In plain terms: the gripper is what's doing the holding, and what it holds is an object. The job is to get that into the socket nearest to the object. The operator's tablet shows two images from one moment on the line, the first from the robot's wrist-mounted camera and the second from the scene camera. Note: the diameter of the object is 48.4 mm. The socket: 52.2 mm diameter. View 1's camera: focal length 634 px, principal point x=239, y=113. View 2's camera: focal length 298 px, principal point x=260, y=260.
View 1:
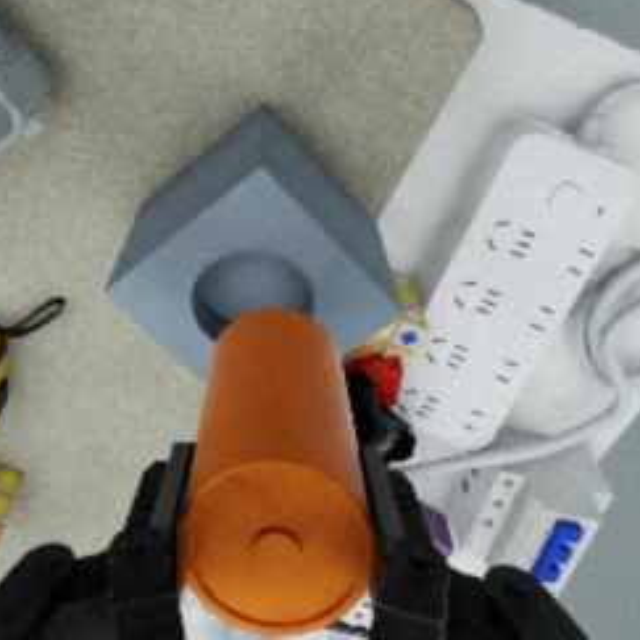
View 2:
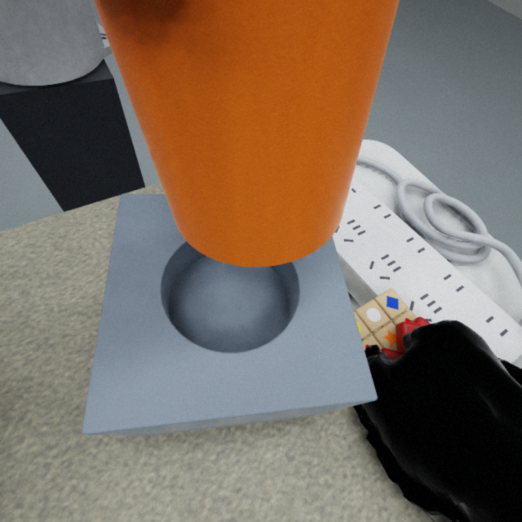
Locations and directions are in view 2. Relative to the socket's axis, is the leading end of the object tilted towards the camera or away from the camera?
towards
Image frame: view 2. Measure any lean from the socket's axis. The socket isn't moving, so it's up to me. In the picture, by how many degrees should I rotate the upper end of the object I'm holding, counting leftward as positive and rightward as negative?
-9°
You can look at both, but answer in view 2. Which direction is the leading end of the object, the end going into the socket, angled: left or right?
right
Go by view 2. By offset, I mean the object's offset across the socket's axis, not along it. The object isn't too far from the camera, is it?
Yes, it is.
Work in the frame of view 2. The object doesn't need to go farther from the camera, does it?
No, it doesn't.
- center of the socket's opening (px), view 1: x=252, y=304
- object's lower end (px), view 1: x=275, y=368
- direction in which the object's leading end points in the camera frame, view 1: [0.06, -0.16, 0.99]
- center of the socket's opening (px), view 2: x=232, y=282
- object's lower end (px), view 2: x=258, y=200
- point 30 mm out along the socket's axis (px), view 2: x=236, y=237
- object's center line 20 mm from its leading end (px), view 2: x=255, y=137
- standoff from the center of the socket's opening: 37.9 mm
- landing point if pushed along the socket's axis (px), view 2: x=247, y=265
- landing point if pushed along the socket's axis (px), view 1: x=275, y=304
